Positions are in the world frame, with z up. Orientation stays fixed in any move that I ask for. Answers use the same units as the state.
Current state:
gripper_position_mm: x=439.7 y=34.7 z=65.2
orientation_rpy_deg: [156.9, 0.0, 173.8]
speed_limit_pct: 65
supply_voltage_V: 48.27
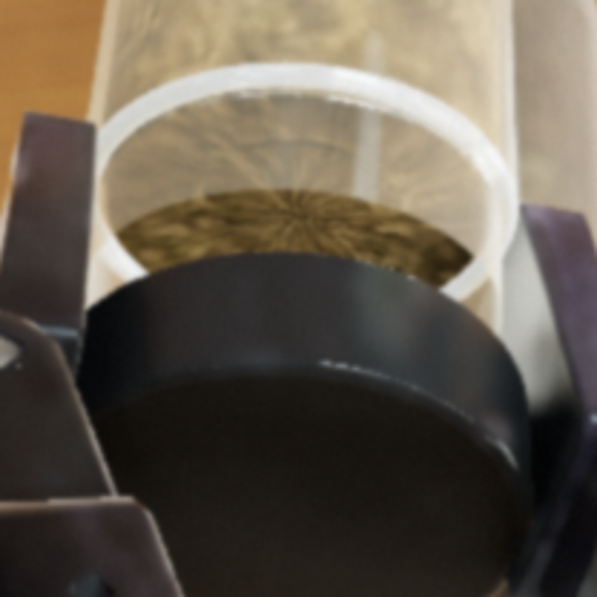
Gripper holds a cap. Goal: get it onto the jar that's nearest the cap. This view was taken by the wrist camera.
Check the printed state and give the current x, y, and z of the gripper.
x=439.7 y=34.7 z=65.2
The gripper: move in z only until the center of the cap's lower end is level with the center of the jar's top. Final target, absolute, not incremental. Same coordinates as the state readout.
x=439.7 y=34.7 z=44.9
